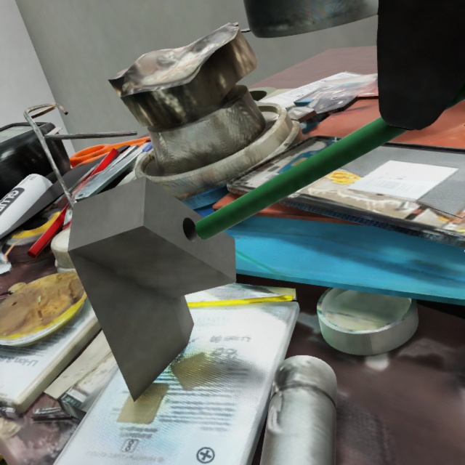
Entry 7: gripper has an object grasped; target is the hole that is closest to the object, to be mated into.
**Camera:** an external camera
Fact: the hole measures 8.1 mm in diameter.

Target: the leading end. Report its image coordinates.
[201, 231]
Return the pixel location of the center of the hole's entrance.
[190, 229]
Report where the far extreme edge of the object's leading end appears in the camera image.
[206, 229]
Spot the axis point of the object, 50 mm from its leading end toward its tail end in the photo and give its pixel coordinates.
[341, 152]
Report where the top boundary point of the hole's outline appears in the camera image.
[186, 217]
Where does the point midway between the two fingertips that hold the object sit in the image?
[403, 120]
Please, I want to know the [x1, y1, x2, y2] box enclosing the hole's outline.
[182, 217, 197, 241]
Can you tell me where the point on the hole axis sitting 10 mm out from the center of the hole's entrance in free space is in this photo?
[215, 221]
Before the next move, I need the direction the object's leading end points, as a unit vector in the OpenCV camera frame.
[-0.76, 0.41, 0.50]
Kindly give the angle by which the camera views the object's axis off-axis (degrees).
57 degrees
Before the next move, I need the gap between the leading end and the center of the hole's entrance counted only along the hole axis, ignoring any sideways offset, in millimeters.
7.9 mm
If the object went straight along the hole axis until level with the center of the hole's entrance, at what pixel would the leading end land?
[180, 237]
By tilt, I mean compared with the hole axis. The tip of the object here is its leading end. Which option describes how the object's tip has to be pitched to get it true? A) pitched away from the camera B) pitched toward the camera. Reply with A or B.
B
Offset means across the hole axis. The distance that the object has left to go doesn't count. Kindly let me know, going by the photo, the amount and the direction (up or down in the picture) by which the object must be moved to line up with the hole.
Up, 1.6 mm
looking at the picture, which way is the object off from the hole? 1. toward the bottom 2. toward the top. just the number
1
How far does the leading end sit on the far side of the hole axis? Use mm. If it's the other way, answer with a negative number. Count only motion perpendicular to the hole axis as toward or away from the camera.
-7.0
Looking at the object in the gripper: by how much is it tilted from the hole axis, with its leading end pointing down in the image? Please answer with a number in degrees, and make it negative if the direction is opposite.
10
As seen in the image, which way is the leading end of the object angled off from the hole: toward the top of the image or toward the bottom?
bottom
